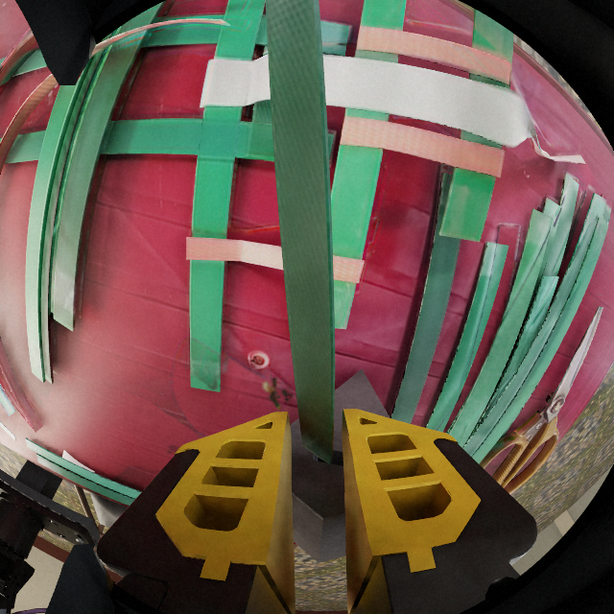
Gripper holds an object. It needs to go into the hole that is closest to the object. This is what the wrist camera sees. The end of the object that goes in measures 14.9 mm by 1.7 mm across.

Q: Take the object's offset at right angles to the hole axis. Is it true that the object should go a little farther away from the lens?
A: Yes

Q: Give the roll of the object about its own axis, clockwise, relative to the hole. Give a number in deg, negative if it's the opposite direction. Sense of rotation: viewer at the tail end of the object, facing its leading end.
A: 31

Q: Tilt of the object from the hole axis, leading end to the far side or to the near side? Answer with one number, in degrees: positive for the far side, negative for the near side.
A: 5

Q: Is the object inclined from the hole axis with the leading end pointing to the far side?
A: Yes

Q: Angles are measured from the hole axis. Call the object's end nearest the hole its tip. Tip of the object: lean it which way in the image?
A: Left

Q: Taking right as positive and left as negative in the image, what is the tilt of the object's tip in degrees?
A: 4°

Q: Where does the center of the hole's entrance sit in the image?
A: (340, 458)

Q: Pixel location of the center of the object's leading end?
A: (317, 454)

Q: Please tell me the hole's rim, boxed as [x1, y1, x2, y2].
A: [313, 447, 367, 468]

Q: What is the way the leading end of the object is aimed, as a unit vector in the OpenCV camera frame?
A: [0.07, 0.88, 0.47]

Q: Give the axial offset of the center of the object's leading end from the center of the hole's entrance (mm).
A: 7.0 mm

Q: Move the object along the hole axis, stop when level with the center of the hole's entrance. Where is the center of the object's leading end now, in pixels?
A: (316, 466)

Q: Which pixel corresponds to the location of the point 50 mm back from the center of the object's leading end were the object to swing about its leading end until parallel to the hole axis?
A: (321, 326)

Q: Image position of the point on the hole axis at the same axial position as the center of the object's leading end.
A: (341, 446)
